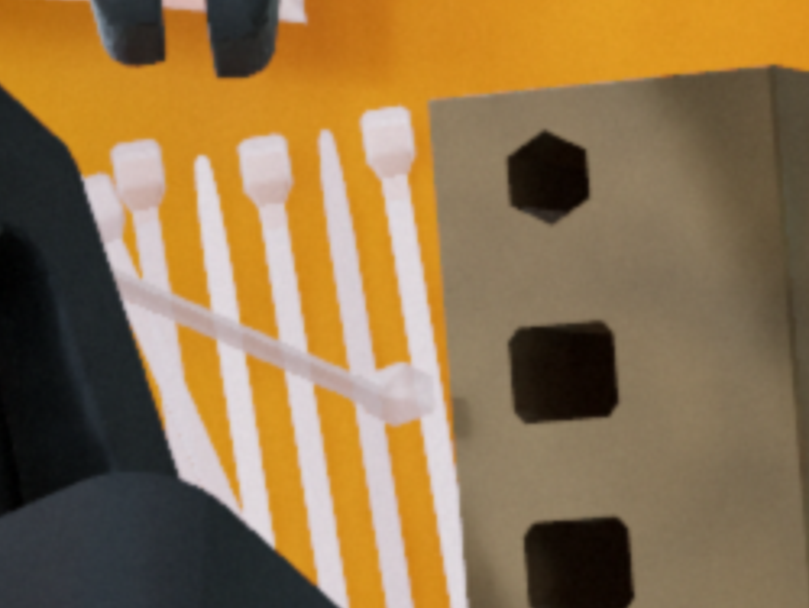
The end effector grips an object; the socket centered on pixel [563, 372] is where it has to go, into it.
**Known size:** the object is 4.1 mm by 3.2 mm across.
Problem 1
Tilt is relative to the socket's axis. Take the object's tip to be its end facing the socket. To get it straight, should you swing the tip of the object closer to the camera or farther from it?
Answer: farther
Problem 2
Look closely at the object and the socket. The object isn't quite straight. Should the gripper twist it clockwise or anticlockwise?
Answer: clockwise
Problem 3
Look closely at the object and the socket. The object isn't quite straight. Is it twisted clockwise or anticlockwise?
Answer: anticlockwise
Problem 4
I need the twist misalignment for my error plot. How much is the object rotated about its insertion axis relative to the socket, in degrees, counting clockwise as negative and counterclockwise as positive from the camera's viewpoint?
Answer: 10°
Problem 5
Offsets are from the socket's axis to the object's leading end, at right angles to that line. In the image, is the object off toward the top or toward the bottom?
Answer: Bottom
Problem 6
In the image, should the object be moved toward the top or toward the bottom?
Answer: Top
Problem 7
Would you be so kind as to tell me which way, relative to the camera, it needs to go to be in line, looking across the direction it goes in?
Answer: Toward the camera
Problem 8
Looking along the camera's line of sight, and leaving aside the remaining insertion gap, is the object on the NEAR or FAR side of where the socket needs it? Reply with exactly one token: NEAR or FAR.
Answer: FAR
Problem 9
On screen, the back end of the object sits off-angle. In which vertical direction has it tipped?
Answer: Up
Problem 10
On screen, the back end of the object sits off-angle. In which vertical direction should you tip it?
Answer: Down
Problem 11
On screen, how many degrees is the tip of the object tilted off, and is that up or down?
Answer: 14°, down
